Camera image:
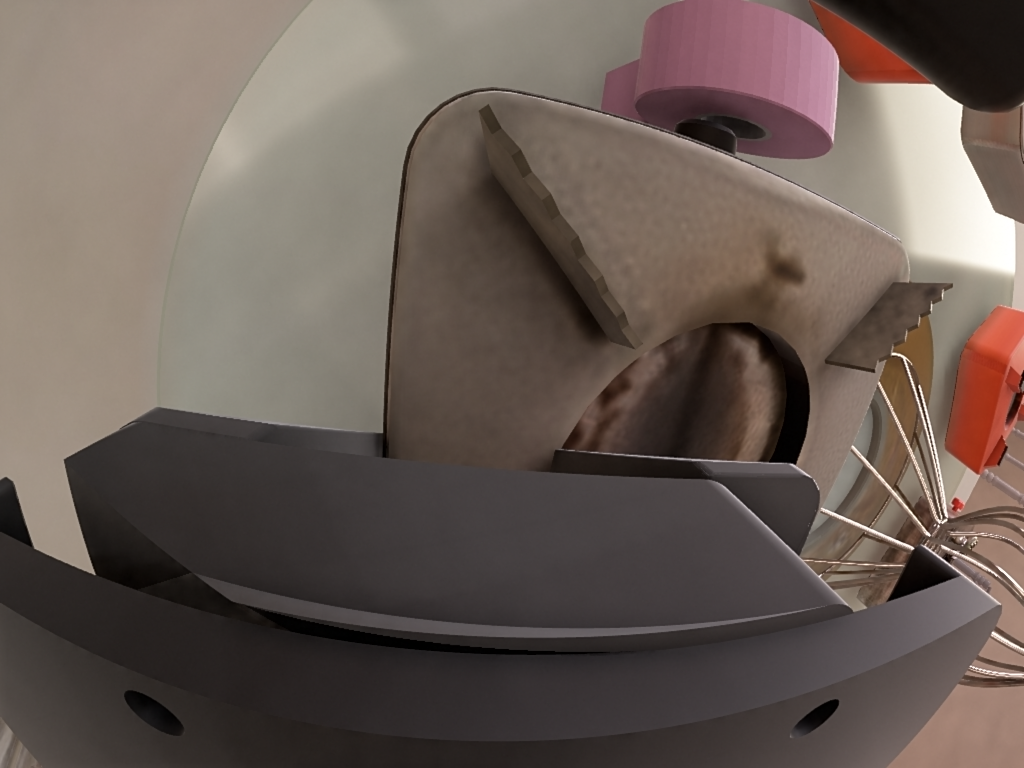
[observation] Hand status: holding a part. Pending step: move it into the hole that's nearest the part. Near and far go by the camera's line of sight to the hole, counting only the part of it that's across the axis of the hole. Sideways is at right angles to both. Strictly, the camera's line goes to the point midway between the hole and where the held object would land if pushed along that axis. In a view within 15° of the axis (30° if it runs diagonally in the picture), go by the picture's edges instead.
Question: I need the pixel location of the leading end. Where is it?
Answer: (707, 126)

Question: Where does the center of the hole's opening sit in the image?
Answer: (732, 127)

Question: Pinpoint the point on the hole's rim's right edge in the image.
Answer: (765, 135)

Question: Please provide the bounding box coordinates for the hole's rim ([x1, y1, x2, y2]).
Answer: [700, 115, 765, 138]

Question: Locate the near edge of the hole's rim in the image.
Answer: (735, 117)

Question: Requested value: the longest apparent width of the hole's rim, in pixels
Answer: 67 px

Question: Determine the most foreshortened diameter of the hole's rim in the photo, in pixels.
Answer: 19 px

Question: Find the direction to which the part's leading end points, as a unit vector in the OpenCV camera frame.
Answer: [0.15, -0.91, -0.39]

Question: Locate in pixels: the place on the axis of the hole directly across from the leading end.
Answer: (731, 138)

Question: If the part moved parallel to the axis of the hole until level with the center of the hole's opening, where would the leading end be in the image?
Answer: (708, 114)

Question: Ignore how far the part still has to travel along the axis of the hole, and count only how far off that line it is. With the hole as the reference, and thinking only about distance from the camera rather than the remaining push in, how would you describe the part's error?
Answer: Closer to the camera than the target

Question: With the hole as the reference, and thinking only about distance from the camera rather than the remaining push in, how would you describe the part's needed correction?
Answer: Further from the camera

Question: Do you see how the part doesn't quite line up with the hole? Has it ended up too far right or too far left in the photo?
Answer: It's ended up too far left.

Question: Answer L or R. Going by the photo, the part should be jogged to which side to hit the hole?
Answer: R

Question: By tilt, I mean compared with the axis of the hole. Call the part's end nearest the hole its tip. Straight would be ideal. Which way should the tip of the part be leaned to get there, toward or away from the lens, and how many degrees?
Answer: Away from the lens, 3.2°

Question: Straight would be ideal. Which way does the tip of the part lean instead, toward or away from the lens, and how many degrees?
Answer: Toward the lens, 3.2°

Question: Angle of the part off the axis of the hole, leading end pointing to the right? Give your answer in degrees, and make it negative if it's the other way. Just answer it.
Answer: 1.2
